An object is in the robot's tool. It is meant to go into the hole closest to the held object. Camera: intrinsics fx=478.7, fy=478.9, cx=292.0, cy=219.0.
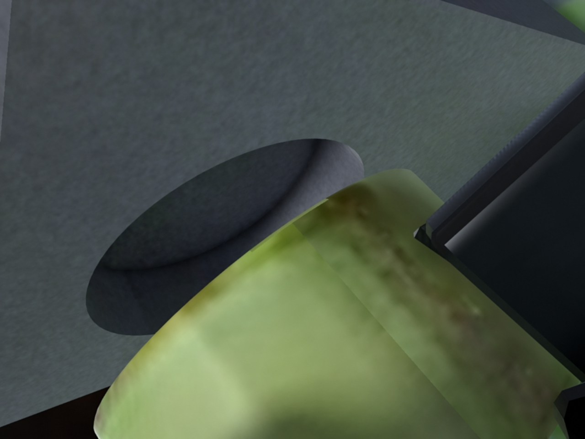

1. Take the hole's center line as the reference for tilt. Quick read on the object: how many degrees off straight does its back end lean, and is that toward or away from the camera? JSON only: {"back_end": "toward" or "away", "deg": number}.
{"back_end": "away", "deg": 6}
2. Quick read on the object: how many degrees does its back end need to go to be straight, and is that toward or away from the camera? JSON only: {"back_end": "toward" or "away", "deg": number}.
{"back_end": "toward", "deg": 6}
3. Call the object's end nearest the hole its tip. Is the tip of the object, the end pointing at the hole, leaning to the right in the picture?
No
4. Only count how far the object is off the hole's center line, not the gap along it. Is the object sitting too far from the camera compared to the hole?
No
